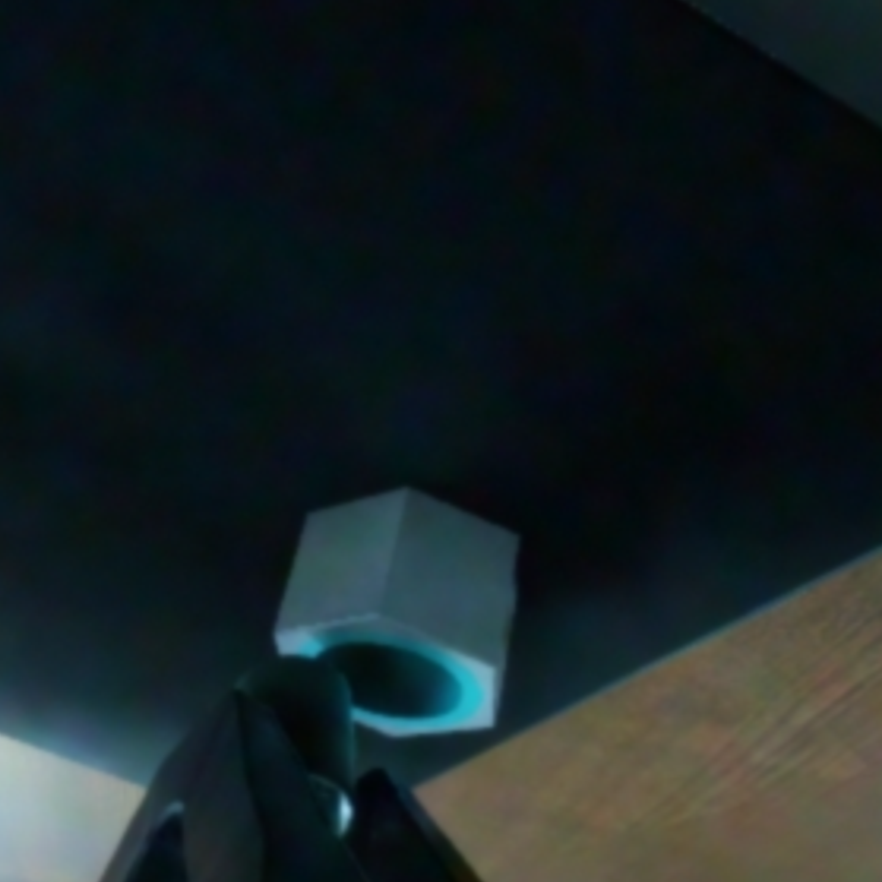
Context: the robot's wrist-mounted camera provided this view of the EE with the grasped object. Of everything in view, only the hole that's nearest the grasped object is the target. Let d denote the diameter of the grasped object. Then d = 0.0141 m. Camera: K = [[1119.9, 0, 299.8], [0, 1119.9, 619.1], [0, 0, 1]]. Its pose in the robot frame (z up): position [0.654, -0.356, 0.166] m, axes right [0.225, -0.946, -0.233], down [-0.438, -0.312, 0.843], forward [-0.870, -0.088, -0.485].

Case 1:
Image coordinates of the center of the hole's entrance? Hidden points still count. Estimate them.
(386, 682)
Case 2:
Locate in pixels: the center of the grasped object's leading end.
(291, 698)
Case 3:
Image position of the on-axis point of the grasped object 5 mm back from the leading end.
(292, 726)
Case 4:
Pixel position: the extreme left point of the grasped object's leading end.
(232, 691)
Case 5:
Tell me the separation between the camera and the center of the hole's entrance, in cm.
13.9 cm
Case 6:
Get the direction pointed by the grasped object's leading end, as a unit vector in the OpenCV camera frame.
[-0.02, -0.59, 0.81]
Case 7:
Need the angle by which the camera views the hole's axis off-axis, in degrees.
63
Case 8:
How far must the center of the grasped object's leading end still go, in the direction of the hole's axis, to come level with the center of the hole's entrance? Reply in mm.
7 mm
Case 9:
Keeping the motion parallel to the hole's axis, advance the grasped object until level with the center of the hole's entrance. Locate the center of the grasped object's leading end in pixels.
(304, 650)
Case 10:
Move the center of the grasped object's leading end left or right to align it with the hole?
Right
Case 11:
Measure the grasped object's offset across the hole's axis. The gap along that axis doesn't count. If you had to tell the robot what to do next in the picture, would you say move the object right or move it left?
I'd say move it right.
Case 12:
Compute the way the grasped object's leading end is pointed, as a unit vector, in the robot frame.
[-0.45, 0.13, -0.88]
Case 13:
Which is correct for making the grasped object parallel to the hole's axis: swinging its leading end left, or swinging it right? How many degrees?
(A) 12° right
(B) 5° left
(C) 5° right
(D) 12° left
A
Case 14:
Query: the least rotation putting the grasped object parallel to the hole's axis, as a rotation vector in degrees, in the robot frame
[-8, -27, 0]
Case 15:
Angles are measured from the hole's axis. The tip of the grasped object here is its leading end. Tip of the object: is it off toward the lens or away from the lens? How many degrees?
Away from the lens, 26°
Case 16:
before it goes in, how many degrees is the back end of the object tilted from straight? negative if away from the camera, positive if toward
+26°
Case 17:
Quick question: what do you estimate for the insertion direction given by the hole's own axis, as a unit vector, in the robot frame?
[0.00, 0.00, -1.00]
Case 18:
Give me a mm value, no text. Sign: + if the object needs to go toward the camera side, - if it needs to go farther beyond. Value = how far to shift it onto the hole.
-3
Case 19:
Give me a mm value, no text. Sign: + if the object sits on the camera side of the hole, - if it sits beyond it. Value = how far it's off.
3
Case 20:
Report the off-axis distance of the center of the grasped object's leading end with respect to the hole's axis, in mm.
11
